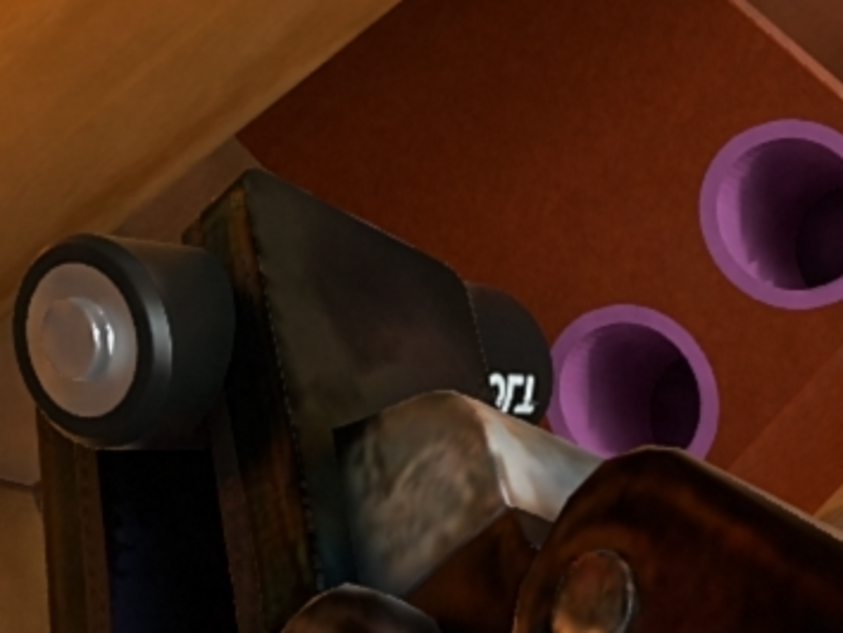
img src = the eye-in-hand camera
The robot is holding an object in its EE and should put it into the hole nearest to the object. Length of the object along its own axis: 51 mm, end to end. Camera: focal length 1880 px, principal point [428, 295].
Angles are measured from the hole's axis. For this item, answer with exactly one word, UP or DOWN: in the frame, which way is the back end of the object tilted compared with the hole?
DOWN
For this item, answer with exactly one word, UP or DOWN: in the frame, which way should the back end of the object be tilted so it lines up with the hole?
UP
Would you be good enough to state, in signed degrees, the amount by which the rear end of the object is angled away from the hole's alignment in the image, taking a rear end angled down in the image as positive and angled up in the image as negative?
+7°
